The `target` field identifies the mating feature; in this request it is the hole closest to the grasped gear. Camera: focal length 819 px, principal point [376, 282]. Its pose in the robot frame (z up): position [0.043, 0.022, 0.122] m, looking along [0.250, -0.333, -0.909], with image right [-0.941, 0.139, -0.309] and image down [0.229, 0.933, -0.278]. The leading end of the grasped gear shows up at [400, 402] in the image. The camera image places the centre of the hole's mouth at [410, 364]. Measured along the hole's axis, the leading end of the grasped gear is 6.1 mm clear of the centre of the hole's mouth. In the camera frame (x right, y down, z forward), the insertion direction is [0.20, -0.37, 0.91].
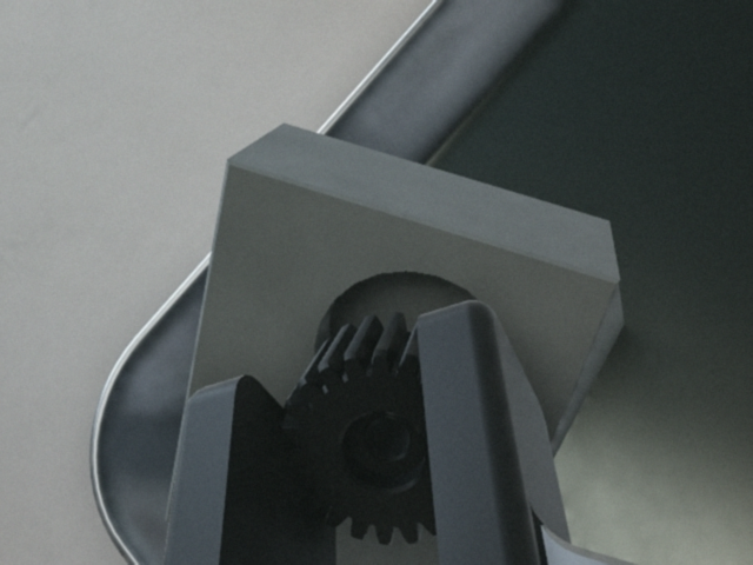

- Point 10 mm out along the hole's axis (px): [395, 407]
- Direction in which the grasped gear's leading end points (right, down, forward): [0.18, -0.29, 0.94]
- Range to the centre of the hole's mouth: 9.8 cm
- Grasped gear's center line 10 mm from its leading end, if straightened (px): [382, 451]
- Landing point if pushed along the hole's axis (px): [409, 376]
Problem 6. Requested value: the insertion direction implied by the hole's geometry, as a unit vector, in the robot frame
[-0.05, -0.62, -0.78]
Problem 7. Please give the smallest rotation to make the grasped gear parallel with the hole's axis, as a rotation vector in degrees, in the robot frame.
[-4, 2, -2]
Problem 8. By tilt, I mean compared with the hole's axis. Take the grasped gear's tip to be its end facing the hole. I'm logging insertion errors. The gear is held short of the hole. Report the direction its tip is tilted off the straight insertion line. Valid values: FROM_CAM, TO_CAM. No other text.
FROM_CAM
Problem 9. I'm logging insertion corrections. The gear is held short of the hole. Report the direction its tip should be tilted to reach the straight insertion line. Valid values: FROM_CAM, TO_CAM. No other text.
TO_CAM
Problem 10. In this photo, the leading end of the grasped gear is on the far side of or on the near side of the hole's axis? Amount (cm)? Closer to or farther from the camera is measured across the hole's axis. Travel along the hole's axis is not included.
0.16 cm to the far side
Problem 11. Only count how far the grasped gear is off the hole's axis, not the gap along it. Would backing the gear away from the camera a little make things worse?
Yes
